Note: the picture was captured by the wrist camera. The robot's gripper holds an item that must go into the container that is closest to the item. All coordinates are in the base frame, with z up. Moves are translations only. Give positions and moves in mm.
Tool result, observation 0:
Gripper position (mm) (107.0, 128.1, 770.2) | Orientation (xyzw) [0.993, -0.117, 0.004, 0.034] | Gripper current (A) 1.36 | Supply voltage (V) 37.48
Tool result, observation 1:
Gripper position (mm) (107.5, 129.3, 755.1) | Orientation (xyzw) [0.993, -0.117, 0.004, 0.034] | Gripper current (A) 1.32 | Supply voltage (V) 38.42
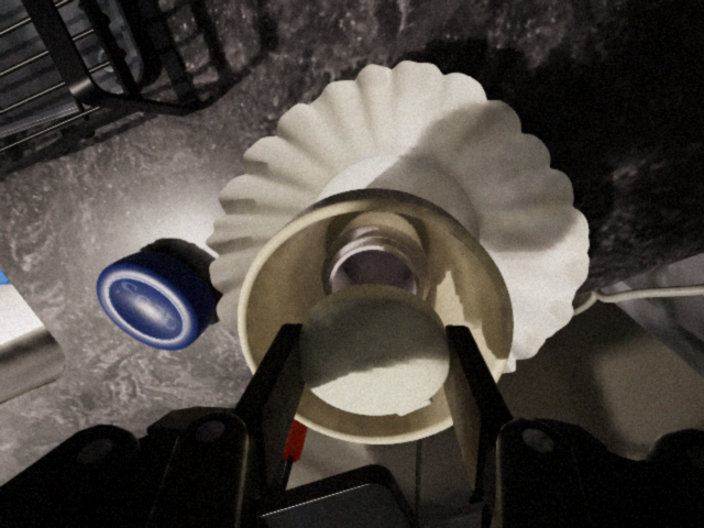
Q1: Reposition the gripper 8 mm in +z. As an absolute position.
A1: (107.5, 129.3, 763.1)
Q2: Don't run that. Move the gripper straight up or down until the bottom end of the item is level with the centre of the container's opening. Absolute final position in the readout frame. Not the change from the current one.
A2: (107.5, 129.3, 749.6)
